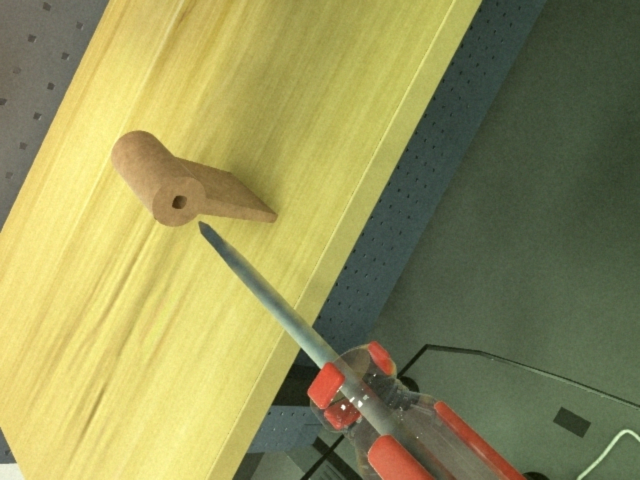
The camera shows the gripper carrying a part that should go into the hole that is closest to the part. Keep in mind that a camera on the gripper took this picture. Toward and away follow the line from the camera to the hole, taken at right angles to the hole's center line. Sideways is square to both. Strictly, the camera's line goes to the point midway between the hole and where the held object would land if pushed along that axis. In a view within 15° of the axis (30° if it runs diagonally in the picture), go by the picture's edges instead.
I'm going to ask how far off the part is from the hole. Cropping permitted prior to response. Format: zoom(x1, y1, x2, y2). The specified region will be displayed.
zoom(140, 160, 250, 270)
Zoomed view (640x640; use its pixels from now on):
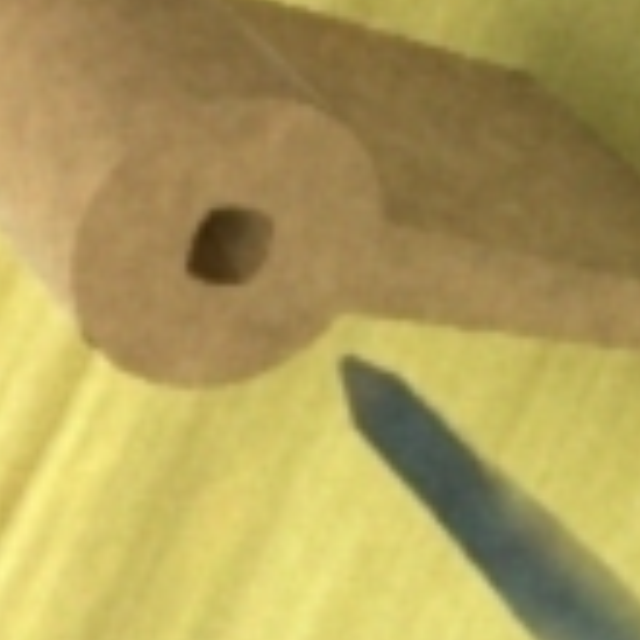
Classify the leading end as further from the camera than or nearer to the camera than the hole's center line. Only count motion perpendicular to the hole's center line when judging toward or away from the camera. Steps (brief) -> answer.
Leading end at (348, 363), hole at (230, 246)
Gap along the axis ≈ 18.9 mm
Pushed straight in, it lands at (215, 215)
Its miss has a component of 33.5 px nearer to the camera
Scale that way ≈ 12.77 px/mm
Offset = 33.5 / 12.77 = 2.6 mm
Final answer: Nearer
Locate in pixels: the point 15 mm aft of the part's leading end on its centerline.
(469, 493)
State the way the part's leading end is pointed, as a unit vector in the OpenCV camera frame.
[-0.59, -0.51, 0.63]
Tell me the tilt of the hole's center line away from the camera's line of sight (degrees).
38
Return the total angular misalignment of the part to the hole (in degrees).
0
